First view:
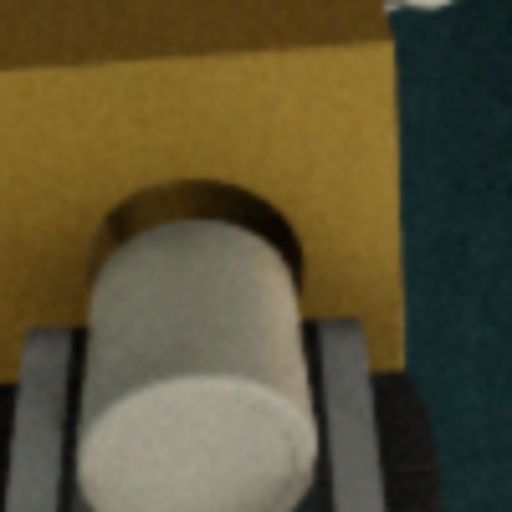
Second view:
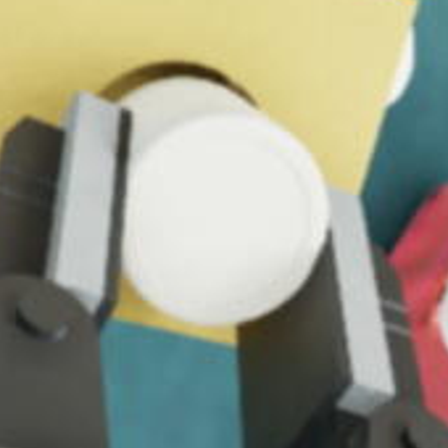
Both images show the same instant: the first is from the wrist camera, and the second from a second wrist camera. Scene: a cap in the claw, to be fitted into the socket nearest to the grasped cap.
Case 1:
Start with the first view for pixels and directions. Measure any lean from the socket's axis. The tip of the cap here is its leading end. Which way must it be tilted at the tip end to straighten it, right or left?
right
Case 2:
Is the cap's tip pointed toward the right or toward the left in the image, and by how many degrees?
Toward the left, 4°
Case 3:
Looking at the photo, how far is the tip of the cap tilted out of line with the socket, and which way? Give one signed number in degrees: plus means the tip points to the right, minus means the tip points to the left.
-4°
